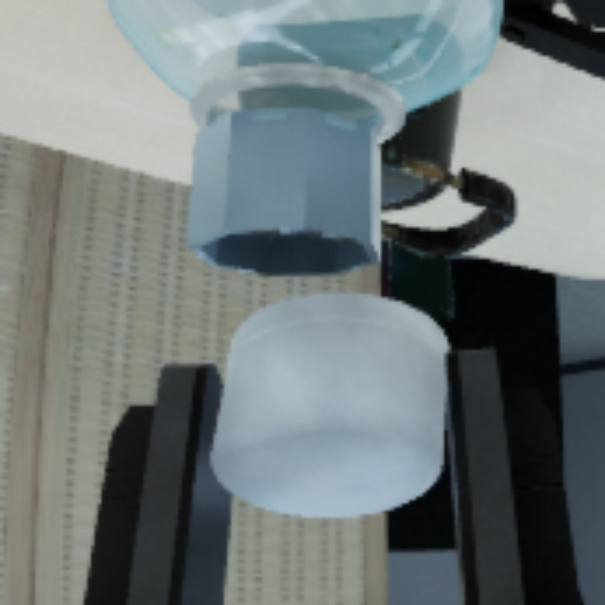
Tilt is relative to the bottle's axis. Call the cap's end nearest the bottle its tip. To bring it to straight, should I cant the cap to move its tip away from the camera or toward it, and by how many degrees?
Tip toward the camera, 24°
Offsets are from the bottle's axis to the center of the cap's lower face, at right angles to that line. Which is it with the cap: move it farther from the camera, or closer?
Move it closer to the camera, 11 mm.
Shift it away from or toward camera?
Toward
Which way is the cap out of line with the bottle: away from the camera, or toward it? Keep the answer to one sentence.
It is out of line away from the camera.
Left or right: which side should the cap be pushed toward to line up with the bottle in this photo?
left
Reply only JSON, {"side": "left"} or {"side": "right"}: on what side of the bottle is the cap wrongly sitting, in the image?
{"side": "right"}
